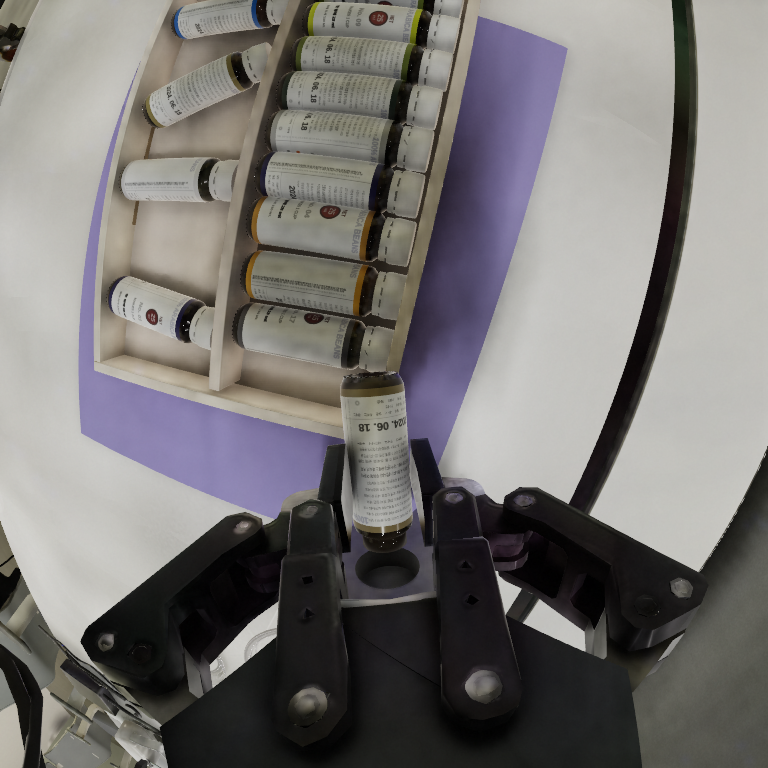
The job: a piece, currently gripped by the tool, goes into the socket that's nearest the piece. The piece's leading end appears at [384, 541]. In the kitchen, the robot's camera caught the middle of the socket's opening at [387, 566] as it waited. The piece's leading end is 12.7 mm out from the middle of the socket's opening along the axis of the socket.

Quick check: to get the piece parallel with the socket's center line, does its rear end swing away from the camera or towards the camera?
Towards

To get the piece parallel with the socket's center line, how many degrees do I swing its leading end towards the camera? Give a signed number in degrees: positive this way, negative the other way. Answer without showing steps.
-10

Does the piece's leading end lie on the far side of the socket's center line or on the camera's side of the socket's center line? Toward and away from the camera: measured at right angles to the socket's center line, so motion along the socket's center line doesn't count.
Far side

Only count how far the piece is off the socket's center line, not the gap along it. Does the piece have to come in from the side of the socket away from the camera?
Yes
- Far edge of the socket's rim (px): [385, 546]
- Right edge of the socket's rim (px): [419, 563]
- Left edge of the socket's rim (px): [355, 568]
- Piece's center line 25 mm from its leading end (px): [380, 487]
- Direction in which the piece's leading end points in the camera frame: [0.08, 0.99, 0.11]
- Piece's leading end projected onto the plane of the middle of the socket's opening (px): [386, 563]
